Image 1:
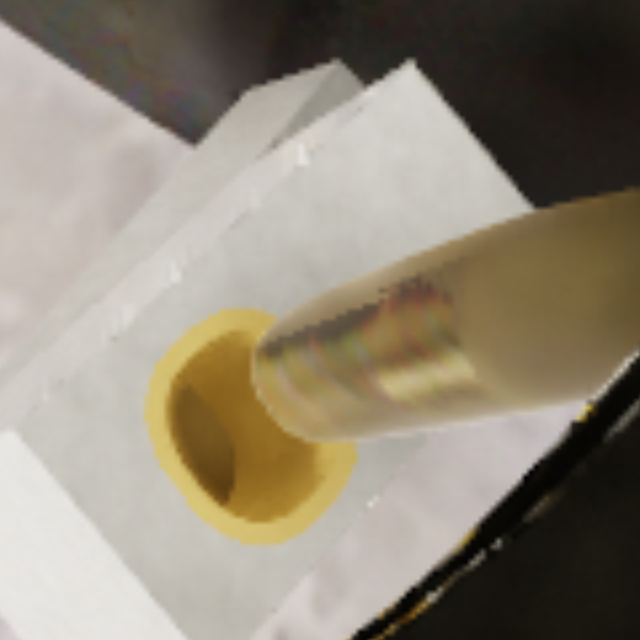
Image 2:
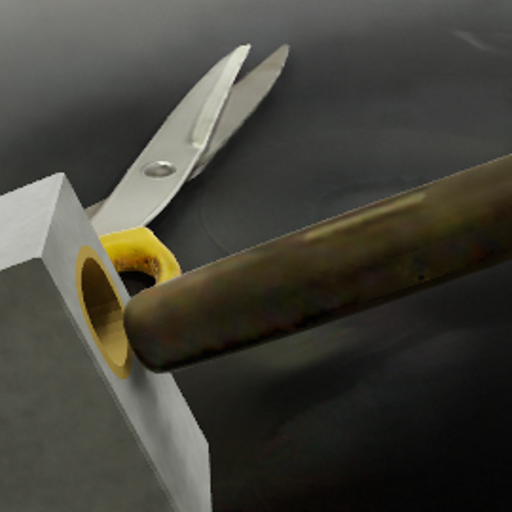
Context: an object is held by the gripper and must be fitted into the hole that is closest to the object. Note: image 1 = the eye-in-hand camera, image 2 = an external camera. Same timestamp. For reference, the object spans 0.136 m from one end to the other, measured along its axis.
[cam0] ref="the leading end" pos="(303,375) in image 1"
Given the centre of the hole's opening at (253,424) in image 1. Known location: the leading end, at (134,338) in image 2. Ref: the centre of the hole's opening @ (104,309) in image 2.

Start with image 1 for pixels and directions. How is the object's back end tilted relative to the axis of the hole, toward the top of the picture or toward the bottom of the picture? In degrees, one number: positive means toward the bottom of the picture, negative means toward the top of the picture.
+2
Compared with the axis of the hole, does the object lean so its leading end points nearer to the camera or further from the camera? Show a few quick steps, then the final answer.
If it were straight, the object would be seen about 25° from end-on
It's seen about 22° from end-on
Its back end leans 25 - 22 = 3° nearer to the camera, so its leading end points further from the camera
Answer: further
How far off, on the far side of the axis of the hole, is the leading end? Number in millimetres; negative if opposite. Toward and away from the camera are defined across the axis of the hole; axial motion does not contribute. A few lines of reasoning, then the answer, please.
Image 1: leading end at (303,375), hole at (253,424)
Image 2: leading end at (134,338), hole at (104,309)
Let g be the gap along the axis, d the offset away from image 1's camera, and s the offset downward in image 1
s ≈ -2.5 mm
In image 1 it looks 5.6 mm out along the axis: 0.39 g + 0.92 d + 0.02 s = 5.6
In image 2 it looks 2.6 mm out along the axis: 0.96 g + 0.02 d - 0.28 s = 2.6
Solving: g = 1.9 mm, d = 5.3 mm
Answer: +5.3
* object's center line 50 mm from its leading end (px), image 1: (571,304)
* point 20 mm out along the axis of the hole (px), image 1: (344,391)
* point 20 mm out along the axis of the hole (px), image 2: (241,265)
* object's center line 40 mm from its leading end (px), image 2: (425,236)
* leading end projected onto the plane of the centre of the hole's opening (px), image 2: (122,342)
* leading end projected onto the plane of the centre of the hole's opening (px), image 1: (296,378)
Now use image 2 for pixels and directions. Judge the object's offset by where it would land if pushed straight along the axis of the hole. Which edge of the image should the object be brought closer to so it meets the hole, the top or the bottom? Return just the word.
top
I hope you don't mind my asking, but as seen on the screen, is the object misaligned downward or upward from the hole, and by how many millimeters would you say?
Downward, 5.1 mm
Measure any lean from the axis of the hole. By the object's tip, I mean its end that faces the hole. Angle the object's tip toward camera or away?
toward
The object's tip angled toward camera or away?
away
